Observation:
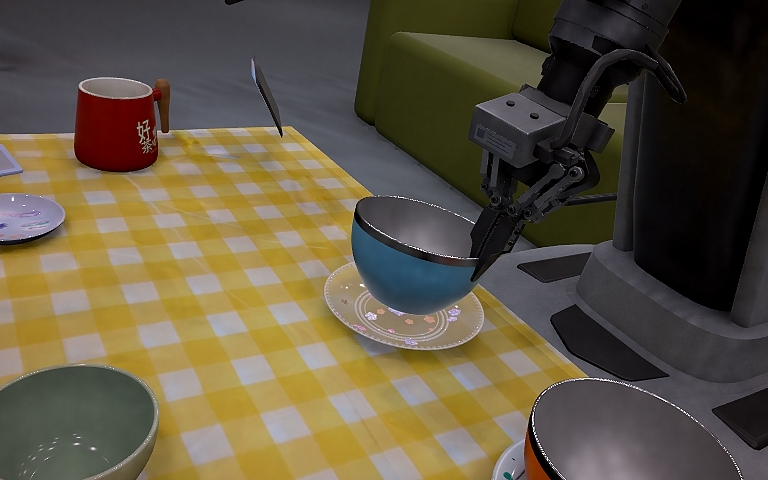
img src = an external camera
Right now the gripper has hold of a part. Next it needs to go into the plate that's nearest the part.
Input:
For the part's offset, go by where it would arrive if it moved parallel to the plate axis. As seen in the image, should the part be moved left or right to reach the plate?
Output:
Right

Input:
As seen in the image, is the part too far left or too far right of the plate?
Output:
Too far left

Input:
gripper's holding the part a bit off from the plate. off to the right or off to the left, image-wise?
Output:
to the left

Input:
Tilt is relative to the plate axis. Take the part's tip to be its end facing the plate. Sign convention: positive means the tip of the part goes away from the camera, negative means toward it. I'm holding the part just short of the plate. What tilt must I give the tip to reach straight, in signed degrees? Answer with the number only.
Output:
6

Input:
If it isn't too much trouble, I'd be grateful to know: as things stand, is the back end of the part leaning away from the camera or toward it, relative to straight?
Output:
Away

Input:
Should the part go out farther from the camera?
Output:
Yes

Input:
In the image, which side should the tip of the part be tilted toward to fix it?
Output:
Right

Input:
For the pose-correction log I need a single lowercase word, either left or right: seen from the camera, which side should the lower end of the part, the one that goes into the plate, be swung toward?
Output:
right

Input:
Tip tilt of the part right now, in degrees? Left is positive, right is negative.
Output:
+5°
